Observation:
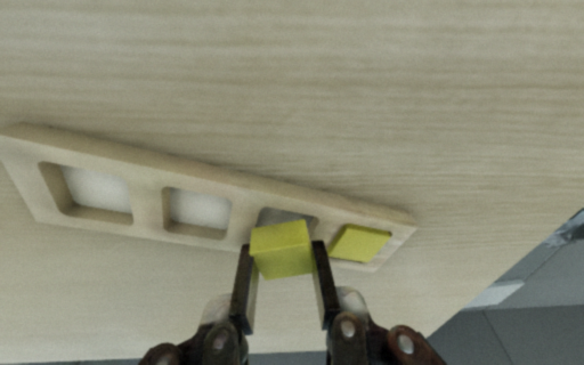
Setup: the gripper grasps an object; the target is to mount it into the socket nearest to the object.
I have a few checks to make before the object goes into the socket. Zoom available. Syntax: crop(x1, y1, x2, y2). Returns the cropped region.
crop(220, 210, 360, 350)
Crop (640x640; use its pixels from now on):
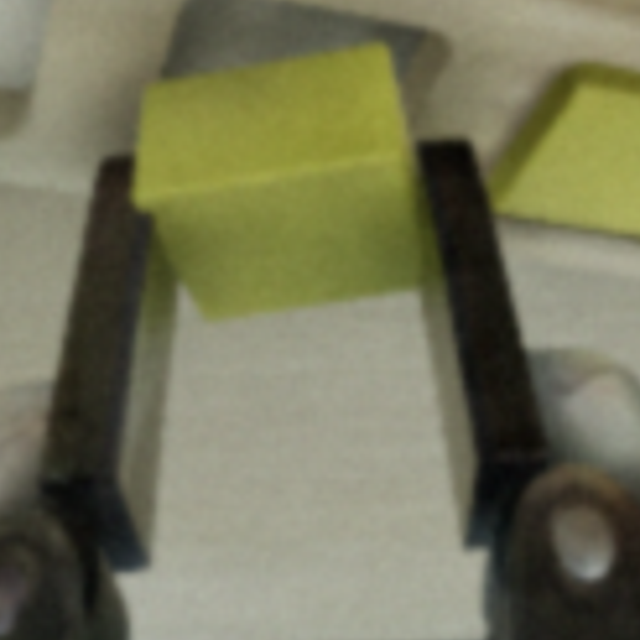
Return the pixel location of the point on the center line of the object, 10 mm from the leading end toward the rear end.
(292,199)
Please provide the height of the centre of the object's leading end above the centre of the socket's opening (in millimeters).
3.2
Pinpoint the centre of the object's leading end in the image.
(290,131)
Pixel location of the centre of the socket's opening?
(289,102)
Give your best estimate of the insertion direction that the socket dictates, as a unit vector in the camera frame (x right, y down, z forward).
[-0.04, -0.59, 0.81]
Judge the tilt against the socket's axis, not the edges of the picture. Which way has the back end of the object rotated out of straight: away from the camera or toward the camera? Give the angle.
Away from the camera, 3°
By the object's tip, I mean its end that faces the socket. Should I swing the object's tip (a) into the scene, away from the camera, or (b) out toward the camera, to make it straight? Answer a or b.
a
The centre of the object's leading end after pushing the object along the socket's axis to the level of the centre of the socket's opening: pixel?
(289,112)
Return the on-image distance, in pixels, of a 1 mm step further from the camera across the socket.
4.9
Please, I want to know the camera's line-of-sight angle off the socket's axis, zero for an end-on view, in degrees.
50
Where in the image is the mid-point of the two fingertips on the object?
(292,184)
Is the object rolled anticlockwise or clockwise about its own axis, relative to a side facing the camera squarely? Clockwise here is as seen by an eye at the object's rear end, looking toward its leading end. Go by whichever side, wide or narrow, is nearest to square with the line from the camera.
Anticlockwise
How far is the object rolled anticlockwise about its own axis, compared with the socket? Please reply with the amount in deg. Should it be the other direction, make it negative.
29
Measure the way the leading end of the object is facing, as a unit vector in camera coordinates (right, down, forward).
[-0.06, -0.63, 0.78]
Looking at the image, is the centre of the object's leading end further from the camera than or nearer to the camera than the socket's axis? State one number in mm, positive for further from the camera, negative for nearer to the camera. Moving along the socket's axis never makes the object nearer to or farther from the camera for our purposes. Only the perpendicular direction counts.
1.9
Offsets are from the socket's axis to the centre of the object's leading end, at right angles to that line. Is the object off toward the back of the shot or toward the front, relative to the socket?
Toward the back
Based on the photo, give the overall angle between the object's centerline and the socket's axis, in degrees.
3
